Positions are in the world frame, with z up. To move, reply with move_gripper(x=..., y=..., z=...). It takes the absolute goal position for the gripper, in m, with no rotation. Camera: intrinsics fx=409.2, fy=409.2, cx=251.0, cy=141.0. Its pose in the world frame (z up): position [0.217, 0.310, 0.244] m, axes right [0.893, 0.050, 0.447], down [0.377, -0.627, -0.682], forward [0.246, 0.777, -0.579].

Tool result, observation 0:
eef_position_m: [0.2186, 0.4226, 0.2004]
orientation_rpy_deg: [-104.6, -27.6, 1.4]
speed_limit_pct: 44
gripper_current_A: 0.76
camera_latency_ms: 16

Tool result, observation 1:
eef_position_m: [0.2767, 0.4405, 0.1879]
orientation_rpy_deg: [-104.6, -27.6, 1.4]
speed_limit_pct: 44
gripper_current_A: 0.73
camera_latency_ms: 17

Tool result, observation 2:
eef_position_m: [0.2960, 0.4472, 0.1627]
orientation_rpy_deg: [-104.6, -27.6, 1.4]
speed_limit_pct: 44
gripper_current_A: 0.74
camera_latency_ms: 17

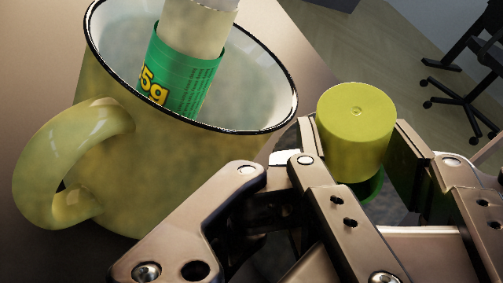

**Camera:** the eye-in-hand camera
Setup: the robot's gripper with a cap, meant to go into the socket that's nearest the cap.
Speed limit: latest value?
44%
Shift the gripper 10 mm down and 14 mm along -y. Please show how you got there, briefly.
Now at [0.2960, 0.4472, 0.1627]
Move by [0.0000, -0.0140, -0.0100]
x: 0.2960 + 0.0000 = 0.2960
y: 0.4472 - 0.0140 = 0.4332
z: 0.1627 - 0.0100 = 0.1527
Answer: move_gripper(x=0.2960, y=0.4332, z=0.1527)
